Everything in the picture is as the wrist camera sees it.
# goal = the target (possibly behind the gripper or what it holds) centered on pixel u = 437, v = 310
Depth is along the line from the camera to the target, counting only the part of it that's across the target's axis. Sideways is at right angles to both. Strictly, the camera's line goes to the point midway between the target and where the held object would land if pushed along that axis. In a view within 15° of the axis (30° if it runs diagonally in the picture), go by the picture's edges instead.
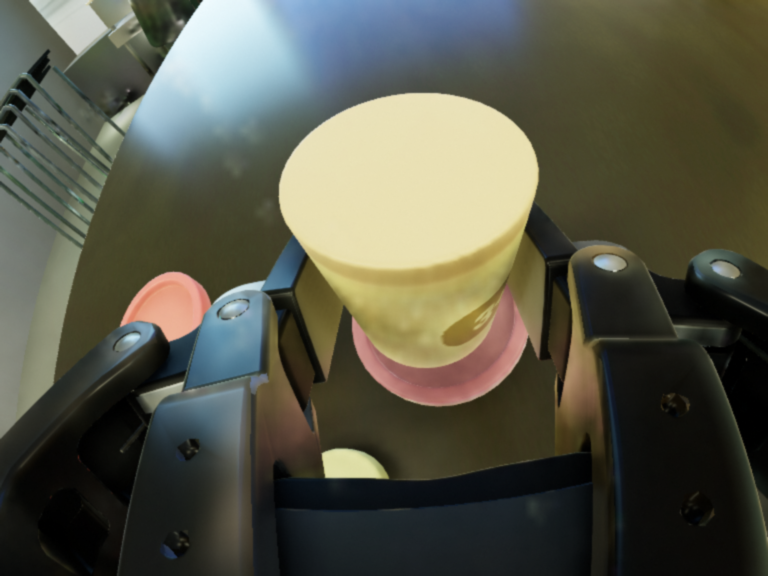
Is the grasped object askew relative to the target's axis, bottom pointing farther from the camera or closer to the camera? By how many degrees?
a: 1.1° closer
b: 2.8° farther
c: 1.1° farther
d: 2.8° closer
d
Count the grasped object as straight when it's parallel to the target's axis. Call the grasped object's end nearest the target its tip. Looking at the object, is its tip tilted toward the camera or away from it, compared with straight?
toward
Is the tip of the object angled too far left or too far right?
Too far left
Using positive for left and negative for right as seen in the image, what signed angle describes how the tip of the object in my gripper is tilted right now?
9.0°
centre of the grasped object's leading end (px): [427, 305]
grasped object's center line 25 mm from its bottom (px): [419, 251]
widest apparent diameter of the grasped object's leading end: 133 px
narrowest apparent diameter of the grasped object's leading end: 117 px
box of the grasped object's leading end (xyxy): [361, 251, 494, 369]
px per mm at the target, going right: 3.4
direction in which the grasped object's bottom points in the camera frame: [0.17, 0.52, 0.84]
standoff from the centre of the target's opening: 6 mm
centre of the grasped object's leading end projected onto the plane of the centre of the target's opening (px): [431, 312]
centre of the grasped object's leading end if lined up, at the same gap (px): [434, 302]
